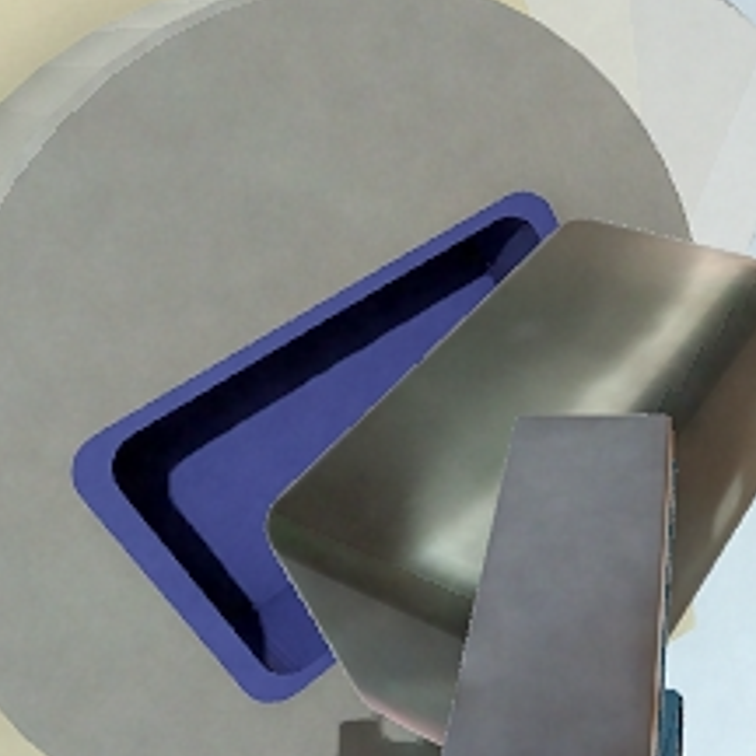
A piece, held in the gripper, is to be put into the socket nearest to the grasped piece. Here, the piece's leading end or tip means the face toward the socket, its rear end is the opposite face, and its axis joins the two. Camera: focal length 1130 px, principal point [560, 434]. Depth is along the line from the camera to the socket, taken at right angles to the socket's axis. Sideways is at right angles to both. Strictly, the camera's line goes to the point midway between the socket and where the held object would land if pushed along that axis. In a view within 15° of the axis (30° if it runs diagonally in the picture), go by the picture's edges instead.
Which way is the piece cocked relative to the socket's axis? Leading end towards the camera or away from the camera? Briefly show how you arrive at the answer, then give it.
If it were straight, the piece would be seen about 37° from end-on
It's seen about 59° from end-on
Its rear end leans 59 - 37 = 22° away from the camera, so its leading end points towards the camera
So: Towards

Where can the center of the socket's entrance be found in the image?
[401, 434]

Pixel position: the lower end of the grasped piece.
[459, 438]

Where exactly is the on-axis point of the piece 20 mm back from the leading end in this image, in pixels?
[565, 478]

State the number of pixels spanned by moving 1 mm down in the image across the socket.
5.9

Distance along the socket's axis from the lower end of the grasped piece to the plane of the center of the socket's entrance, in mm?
15.5 mm

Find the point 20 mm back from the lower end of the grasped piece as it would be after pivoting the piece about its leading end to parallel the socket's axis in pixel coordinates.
[533, 473]

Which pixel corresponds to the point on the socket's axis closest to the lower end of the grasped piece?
[450, 459]

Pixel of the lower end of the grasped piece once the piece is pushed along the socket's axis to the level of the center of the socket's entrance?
[409, 415]
